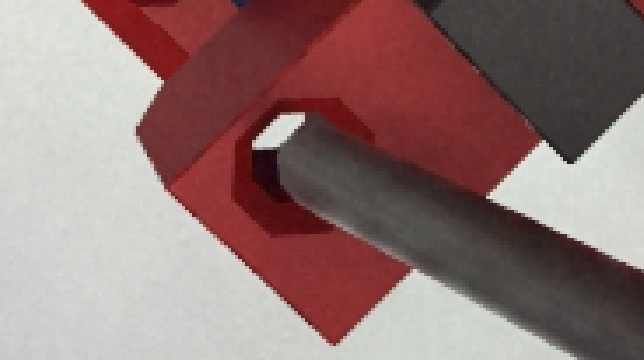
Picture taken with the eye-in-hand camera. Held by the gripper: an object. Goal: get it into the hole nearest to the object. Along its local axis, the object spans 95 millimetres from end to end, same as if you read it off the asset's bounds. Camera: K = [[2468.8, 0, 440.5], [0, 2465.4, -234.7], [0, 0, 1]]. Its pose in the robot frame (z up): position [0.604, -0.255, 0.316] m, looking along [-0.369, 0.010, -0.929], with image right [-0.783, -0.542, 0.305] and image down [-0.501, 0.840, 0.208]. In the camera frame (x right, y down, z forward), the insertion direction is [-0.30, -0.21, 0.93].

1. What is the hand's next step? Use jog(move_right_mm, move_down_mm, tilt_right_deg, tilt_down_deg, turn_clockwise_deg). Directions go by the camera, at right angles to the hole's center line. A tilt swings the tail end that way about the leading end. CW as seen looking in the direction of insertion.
jog(1.6, 2.1, -10, 7, 0)
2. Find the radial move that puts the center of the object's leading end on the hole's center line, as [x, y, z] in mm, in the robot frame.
[-2.5, 0.9, 0.0]
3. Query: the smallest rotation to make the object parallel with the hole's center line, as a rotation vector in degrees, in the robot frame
[-12, 4, 0]
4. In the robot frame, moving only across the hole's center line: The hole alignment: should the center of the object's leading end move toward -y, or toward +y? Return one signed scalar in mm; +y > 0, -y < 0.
0.9
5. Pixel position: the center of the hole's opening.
(303, 166)
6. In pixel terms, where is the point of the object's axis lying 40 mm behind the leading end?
(548, 283)
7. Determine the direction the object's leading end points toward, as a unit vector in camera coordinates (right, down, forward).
[-0.46, -0.07, 0.88]
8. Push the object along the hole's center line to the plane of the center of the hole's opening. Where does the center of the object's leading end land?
(284, 143)
